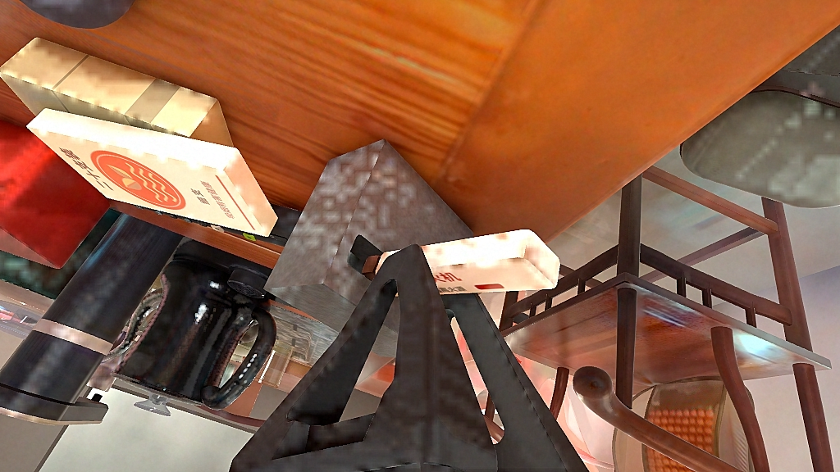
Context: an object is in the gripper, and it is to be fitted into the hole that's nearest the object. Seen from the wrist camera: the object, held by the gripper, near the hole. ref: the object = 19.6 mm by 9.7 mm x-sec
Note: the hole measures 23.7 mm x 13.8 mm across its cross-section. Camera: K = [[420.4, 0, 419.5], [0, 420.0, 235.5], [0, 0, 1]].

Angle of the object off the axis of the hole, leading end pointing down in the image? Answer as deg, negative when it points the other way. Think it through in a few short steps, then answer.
Leading end at (379, 276)
50 mm back along its center line: (480, 265)
If it were straight, that would be at (487, 266)
The difference has a component of 1.7 px up in the image
At about 3.15 px/mm, that's 1.7 / 3.15 = 0.5 mm
Its tail end leans asin(0.5 / 50) = 1° that way, so its leading end points down in the image
Final answer: 1
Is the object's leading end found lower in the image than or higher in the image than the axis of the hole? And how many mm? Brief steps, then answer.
Leading end at (379, 276), hole at (372, 262)
Gap along the axis ≈ 3.0 mm
Pushed straight in, it lands at (373, 276)
Its miss has a component of 14.3 px down in the image
Scale that way ≈ 2.49 px/mm
Offset = 14.3 / 2.49 = 5.7 mm
Final answer: 5.7 mm lower
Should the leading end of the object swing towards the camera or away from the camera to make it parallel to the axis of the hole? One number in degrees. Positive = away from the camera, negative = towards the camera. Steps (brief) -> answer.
Leading end at (379, 276)
50 mm back along its center line: (480, 265)
If it were straight, that would be at (487, 266)
The difference has a component of 6.6 px towards the camera
At about 1.67 px/mm, that's 6.6 / 1.67 = 4.0 mm
Its tail end leans asin(4.0 / 50) = 5° that way, so its leading end points away from the camera
Final answer: -5
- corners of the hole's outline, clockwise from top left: (358, 232), (395, 262), (385, 291), (345, 262)
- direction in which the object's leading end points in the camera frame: [-0.70, 0.13, 0.70]
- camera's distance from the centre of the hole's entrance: 17.1 cm
